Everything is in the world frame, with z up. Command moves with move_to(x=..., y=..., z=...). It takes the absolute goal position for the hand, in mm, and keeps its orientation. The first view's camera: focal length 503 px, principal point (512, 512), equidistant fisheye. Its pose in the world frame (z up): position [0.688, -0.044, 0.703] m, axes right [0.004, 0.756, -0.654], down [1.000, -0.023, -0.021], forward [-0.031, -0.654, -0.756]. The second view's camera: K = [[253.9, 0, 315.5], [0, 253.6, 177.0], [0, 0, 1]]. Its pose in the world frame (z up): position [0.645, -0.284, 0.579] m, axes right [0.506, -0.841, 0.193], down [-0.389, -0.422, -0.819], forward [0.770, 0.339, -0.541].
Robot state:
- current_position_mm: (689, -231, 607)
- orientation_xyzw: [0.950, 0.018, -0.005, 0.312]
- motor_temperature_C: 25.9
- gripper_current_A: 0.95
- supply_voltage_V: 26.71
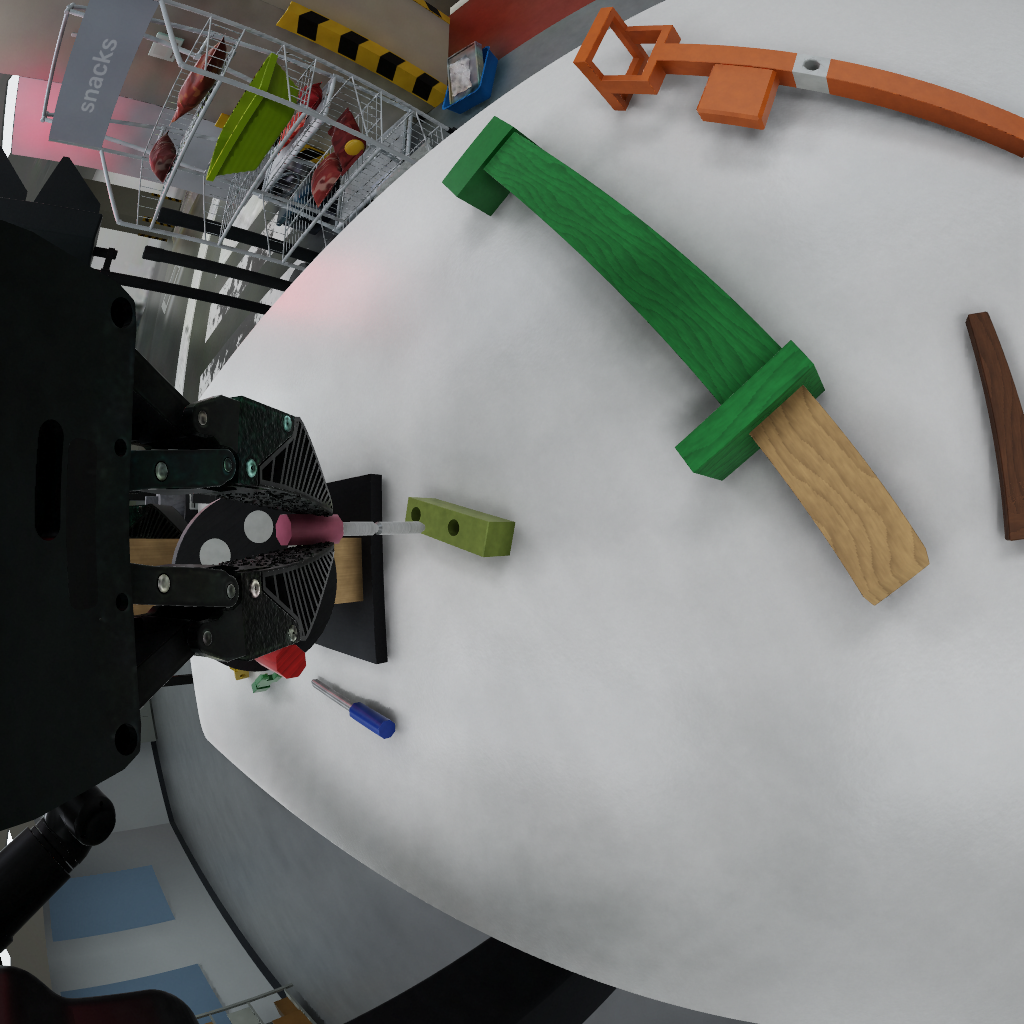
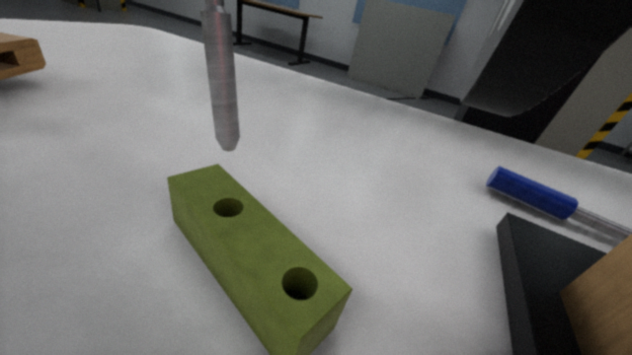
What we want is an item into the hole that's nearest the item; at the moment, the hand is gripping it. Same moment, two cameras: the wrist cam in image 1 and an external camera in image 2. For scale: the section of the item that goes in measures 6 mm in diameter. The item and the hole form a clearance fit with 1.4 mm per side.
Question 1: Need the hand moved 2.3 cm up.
move_to(x=689, y=-231, z=630)
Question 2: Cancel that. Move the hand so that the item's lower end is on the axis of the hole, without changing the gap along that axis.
move_to(x=689, y=-231, z=607)
